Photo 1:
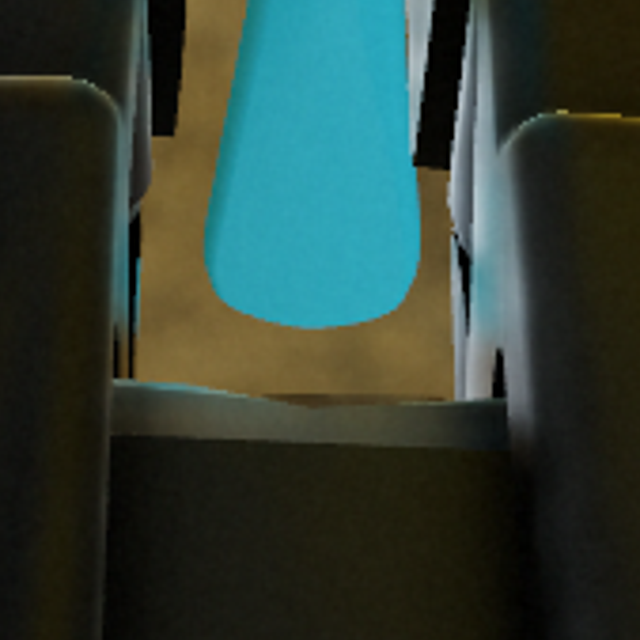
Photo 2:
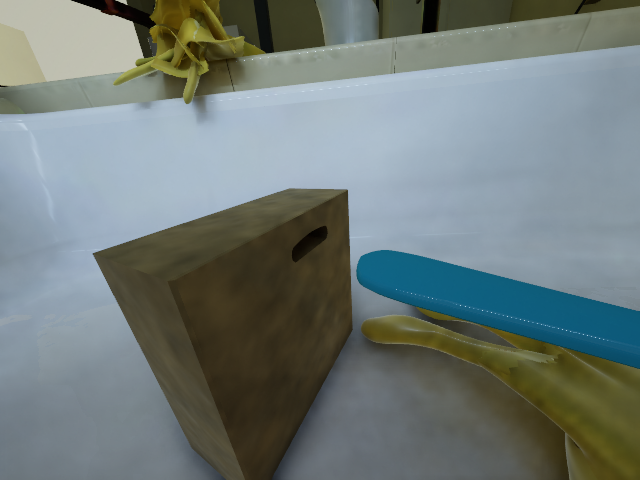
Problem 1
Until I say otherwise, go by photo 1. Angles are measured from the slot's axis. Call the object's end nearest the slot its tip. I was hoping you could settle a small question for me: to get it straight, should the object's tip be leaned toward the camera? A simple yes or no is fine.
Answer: Yes
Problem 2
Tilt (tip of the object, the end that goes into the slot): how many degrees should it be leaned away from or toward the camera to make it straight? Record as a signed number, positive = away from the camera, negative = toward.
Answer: -2°
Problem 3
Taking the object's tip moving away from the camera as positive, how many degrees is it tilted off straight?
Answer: 2°
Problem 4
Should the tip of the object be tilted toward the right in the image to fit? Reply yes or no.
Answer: yes
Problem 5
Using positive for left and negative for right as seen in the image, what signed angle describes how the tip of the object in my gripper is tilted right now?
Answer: 8°
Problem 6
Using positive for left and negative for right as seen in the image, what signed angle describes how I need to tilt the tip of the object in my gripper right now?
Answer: -8°
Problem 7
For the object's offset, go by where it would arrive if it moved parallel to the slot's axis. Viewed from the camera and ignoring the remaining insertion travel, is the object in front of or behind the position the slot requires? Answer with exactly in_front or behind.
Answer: behind
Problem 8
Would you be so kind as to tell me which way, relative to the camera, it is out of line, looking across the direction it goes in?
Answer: Away from the camera
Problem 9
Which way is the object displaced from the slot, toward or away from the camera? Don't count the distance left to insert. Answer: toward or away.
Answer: away
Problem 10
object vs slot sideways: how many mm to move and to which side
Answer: 1.2 mm, right
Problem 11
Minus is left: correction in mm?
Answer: 1.2 mm
